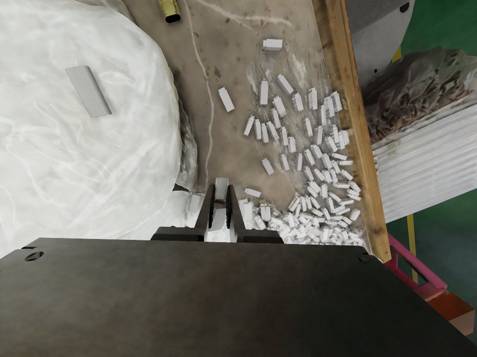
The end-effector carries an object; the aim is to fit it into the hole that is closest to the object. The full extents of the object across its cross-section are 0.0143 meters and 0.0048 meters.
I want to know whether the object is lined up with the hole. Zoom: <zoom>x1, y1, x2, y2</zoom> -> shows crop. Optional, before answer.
<zoom>170, 150, 270, 250</zoom>
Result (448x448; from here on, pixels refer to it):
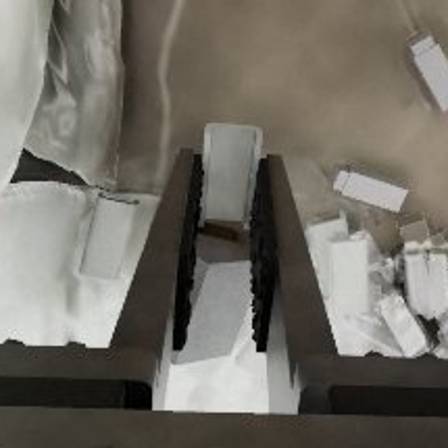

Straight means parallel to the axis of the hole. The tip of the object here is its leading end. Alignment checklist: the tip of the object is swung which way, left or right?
right

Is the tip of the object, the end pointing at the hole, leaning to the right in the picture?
Yes

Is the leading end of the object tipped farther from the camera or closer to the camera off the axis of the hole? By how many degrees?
17° farther

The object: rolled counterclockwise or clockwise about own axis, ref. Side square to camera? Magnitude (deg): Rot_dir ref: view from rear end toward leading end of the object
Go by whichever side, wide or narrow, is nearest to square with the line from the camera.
2° counterclockwise

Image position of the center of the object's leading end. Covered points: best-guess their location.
[224, 222]

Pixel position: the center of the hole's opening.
[210, 229]

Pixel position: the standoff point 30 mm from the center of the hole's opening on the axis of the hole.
[242, 134]

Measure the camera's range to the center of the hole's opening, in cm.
19.5 cm

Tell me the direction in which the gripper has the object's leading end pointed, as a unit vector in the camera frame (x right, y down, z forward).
[-0.15, 0.81, 0.57]

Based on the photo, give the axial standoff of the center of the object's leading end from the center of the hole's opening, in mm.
4.7

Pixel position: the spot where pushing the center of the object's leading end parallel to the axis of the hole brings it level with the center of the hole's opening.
[219, 236]

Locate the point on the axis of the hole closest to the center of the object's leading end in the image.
[215, 215]

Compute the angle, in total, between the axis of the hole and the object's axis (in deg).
19
